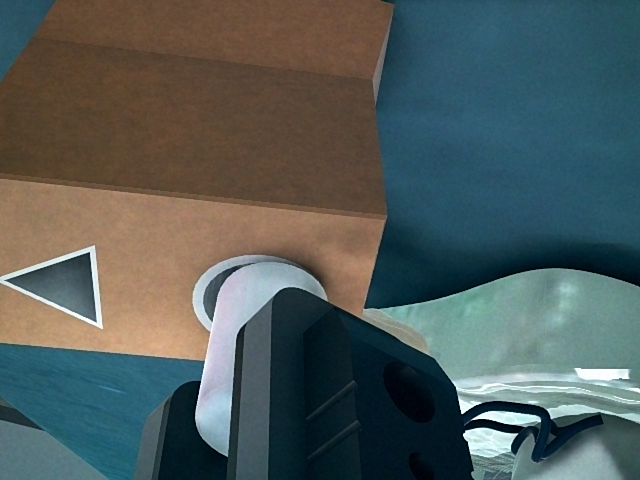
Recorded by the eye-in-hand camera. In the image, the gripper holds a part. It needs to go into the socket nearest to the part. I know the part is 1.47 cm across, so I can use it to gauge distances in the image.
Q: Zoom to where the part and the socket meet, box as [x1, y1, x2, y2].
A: [150, 150, 420, 420]
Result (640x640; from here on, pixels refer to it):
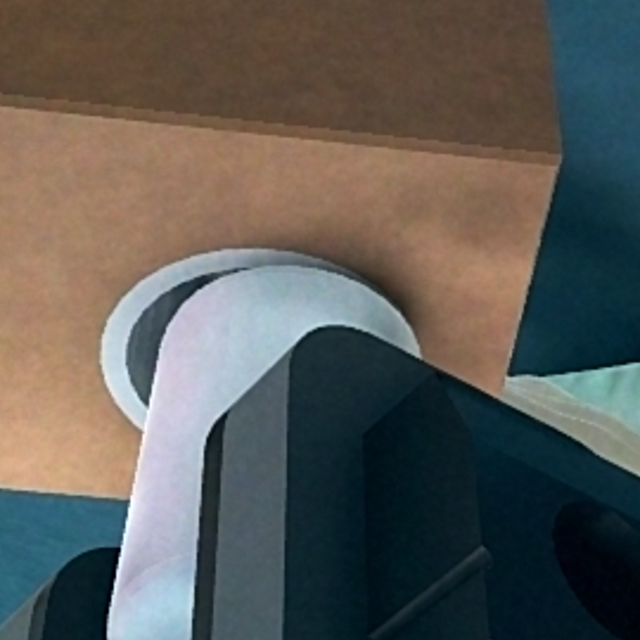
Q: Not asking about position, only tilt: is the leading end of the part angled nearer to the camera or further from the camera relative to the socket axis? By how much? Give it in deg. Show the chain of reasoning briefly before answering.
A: Leading end at (292, 351)
10 mm back along its center line: (278, 486)
If it were straight, that would be at (283, 487)
The difference has a component of 1.0 px nearer to the camera
At about 12.37 px/mm, that's 1.0 / 12.37 = 0.1 mm
Its back end leans asin(0.1 / 10) = 1° that way, so its leading end points further from the camera
Answer: further, 1°
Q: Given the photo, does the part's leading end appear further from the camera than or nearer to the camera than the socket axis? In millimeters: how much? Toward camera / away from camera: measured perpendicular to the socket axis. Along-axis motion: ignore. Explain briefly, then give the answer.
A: Leading end at (292, 351), socket at (261, 367)
Gap along the axis ≈ 0.7 mm
Pushed straight in, it lands at (293, 342)
Its miss has a component of 26.6 px nearer to the camera
Scale that way ≈ 12.13 px/mm
Offset = 26.6 / 12.13 = 2.2 mm
Answer: nearer, 2.2 mm
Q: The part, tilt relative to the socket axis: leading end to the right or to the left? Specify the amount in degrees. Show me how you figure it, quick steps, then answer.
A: Leading end at (292, 351)
10 mm back along its center line: (278, 486)
If it were straight, that would be at (283, 487)
The difference has a component of 4.9 px to the left
At about 19.11 px/mm, that's 4.9 / 19.11 = 0.3 mm
Its back end leans asin(0.3 / 10) = 2° that way, so its leading end points to the right
Answer: right, 2°
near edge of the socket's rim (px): (268, 268)
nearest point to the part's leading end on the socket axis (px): (260, 375)
